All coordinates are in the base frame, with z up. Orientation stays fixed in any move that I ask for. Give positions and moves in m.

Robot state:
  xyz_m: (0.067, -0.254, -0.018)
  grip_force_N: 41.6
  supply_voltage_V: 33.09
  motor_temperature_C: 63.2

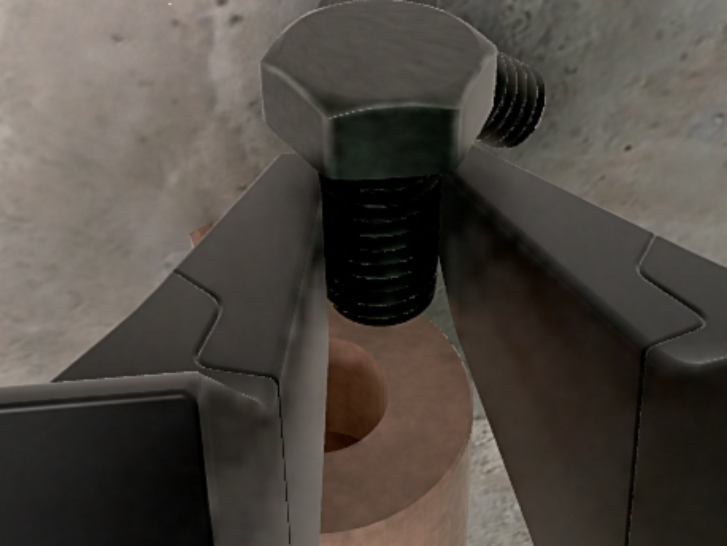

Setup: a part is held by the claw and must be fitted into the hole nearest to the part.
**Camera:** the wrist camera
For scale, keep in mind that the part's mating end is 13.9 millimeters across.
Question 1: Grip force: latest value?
41.6 N
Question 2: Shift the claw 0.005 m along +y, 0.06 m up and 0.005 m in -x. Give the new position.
(0.062, -0.249, 0.042)
